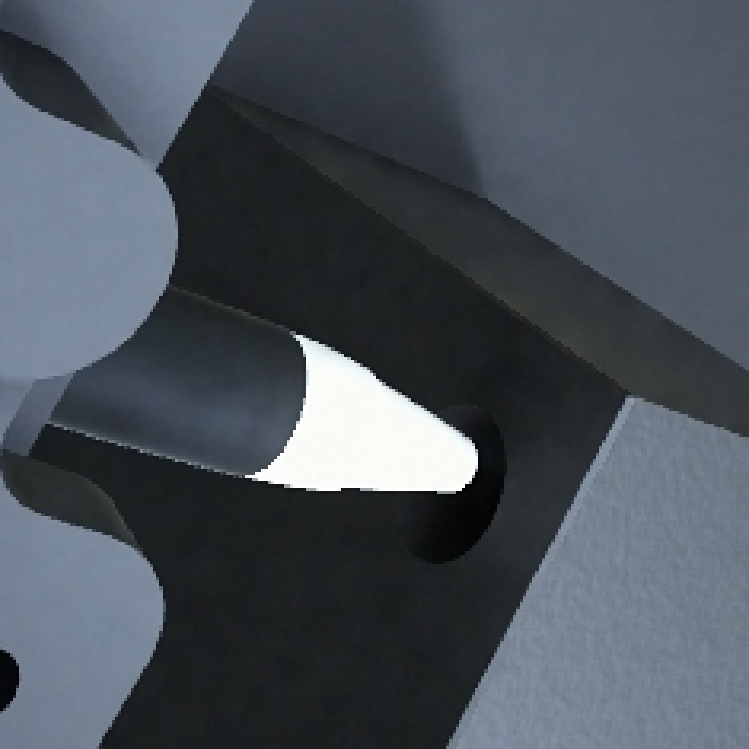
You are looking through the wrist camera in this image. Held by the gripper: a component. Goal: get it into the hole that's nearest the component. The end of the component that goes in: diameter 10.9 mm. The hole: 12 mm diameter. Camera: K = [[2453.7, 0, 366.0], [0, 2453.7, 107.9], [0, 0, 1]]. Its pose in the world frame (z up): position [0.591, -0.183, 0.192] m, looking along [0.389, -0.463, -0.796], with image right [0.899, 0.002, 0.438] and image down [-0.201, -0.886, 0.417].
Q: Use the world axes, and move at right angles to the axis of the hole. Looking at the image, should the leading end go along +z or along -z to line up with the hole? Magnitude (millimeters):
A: 3 mm -z
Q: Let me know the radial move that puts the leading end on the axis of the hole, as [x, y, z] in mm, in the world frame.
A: [-1.6, -2.4, -3.3]
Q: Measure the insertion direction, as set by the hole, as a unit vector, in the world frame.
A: [0.83, -0.55, 0.00]
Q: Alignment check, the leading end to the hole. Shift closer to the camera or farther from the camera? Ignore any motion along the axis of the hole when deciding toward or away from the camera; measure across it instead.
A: farther
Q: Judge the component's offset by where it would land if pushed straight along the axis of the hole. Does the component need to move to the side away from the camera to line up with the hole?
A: Yes
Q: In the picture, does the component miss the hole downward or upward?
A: It misses upward in the picture.
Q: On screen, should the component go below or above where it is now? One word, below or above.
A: below
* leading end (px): [461, 465]
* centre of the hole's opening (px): [448, 483]
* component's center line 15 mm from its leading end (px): [298, 413]
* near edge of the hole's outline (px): [500, 500]
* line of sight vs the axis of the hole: 50°
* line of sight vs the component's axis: 51°
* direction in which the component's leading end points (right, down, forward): [0.77, 0.32, 0.56]
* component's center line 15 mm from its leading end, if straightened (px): [302, 413]
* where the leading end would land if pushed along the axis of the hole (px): [490, 474]
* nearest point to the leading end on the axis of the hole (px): [420, 474]
